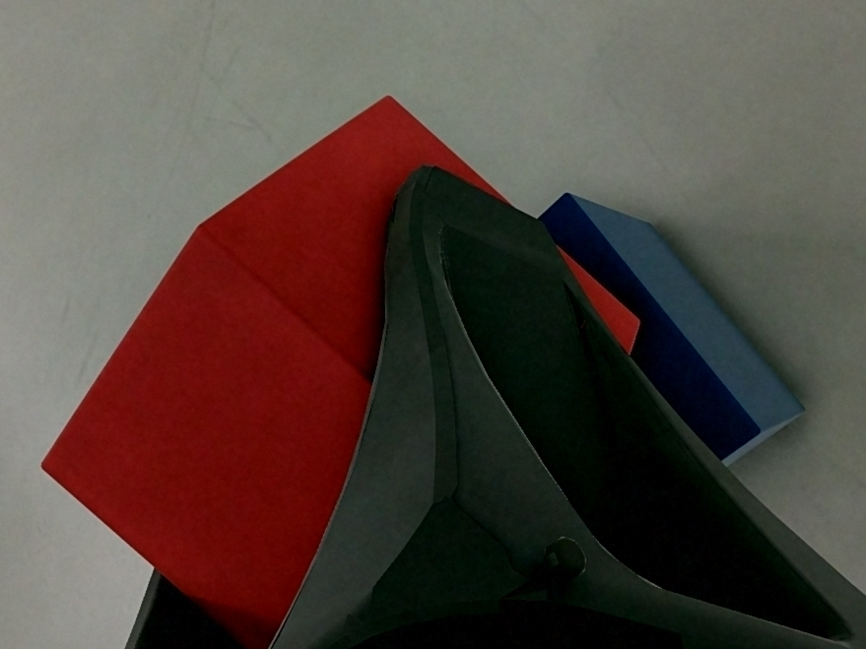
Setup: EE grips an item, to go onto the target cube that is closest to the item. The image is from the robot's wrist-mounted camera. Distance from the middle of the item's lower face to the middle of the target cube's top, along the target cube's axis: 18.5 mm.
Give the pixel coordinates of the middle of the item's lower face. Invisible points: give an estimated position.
(420, 306)
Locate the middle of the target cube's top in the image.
(544, 395)
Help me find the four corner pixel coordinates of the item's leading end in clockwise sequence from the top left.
(389, 91), (643, 320), (446, 481), (235, 294)
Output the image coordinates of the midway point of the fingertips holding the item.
(370, 347)
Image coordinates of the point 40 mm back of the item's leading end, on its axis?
(305, 454)
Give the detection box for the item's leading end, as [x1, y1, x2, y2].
[235, 91, 643, 481]
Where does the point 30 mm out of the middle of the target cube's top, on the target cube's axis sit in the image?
(461, 408)
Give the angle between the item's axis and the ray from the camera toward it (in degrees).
36°
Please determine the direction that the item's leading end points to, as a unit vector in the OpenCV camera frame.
[0.36, -0.43, 0.83]
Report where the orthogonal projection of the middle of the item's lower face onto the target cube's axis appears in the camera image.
(496, 402)
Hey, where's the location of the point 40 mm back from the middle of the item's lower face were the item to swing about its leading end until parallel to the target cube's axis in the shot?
(254, 297)
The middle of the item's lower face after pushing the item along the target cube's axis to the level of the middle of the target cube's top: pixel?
(473, 309)
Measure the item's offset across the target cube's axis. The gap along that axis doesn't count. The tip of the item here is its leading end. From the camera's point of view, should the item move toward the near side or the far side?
Toward the near side.
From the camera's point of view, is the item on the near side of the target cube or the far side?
The far side.
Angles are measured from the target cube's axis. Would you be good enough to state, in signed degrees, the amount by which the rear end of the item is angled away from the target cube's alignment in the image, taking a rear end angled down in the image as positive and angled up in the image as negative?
+29°
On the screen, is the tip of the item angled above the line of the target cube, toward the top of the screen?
Yes
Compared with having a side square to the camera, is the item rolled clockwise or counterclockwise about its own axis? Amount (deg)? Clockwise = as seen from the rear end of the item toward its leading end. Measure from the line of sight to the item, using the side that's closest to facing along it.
Clockwise, 5°
